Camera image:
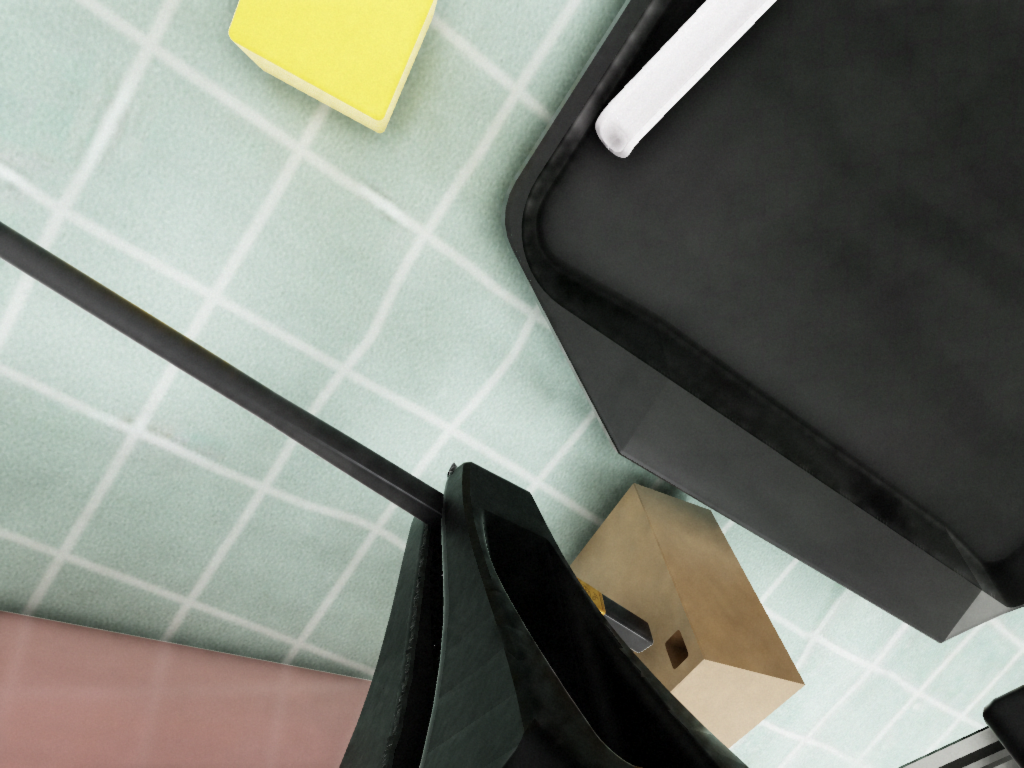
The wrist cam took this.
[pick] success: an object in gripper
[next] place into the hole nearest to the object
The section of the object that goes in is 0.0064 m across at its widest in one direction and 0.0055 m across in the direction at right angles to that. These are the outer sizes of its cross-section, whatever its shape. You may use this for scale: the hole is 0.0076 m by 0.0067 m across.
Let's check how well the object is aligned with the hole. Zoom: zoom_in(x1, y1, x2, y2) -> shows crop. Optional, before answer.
zoom_in(600, 590, 740, 730)
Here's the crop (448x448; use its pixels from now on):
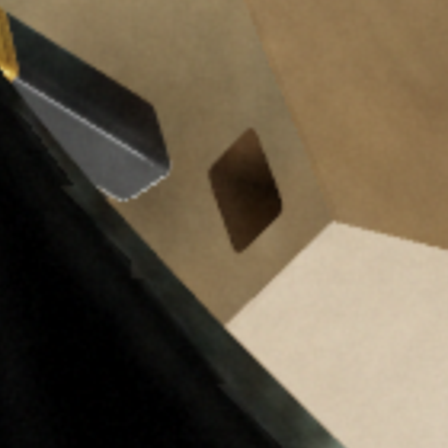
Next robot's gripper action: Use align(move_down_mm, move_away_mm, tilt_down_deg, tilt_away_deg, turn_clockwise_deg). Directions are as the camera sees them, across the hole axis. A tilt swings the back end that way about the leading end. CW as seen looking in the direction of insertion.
align(0.6, -0.5, 12, 10, 0)
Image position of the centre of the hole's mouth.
(244, 189)
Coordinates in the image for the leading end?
(141, 155)
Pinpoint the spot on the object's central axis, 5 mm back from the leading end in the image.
(99, 129)
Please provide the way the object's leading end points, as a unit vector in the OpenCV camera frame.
[0.74, 0.57, 0.37]
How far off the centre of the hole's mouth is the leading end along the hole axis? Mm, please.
10 mm
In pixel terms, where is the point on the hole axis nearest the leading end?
(144, 164)
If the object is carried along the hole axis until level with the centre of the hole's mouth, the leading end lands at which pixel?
(241, 181)
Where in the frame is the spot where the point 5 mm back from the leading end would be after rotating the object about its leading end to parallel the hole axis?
(89, 142)
